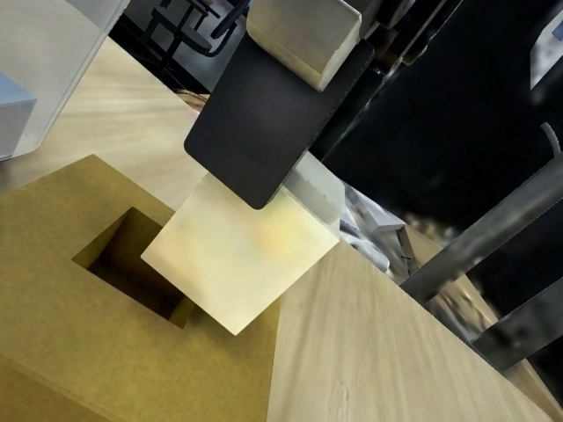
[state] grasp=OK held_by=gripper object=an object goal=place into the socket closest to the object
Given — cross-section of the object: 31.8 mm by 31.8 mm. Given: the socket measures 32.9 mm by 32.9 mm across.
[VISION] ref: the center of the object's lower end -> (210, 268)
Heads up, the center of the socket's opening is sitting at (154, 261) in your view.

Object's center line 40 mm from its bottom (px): (300, 171)
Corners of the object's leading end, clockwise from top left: (139, 257), (190, 214), (261, 275), (235, 336)
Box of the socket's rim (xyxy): [70, 206, 214, 329]
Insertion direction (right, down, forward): [-0.62, 0.69, 0.37]
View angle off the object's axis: 55°
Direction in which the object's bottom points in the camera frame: [-0.65, 0.68, 0.35]

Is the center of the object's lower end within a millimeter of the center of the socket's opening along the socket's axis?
No
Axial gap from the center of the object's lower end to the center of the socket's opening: 8.8 mm
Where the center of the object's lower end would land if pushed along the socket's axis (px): (194, 286)
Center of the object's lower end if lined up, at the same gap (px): (169, 241)
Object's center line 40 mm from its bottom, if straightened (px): (295, 168)

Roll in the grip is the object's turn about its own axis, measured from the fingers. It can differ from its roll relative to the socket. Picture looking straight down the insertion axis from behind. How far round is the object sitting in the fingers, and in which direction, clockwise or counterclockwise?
8° counterclockwise

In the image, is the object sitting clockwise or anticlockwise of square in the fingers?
anticlockwise

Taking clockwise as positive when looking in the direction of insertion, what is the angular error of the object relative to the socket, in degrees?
7°

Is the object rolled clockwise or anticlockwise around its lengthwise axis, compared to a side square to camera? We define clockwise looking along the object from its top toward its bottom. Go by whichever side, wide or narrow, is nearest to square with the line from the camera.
Anticlockwise

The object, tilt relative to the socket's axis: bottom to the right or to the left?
Left

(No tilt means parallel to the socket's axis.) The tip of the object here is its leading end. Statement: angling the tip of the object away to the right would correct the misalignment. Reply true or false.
true
